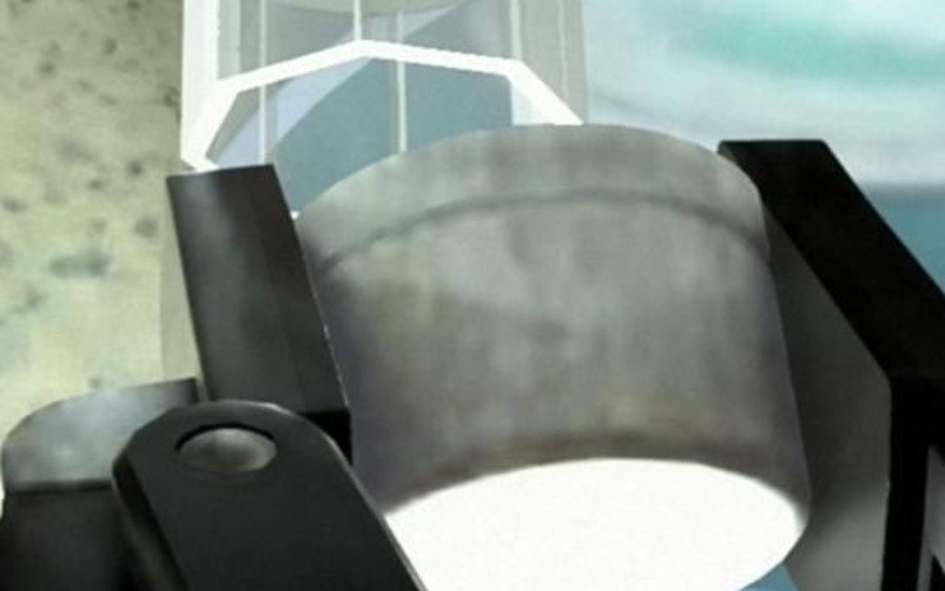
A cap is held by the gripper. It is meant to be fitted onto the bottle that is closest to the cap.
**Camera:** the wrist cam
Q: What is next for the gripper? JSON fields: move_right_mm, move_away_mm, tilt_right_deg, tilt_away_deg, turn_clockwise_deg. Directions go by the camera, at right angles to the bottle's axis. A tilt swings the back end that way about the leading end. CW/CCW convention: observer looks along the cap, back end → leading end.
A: {"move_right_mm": -8.3, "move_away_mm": -3.1, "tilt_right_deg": -5, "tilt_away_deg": 0, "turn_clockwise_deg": 0}
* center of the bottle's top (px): (383, 146)
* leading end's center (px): (515, 240)
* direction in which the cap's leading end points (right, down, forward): [-0.08, -0.87, 0.49]
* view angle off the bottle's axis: 61.5 degrees
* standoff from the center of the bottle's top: 5.6 mm
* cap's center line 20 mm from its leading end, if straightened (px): (530, 533)
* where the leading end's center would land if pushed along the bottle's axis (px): (511, 164)
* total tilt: 4.8 degrees
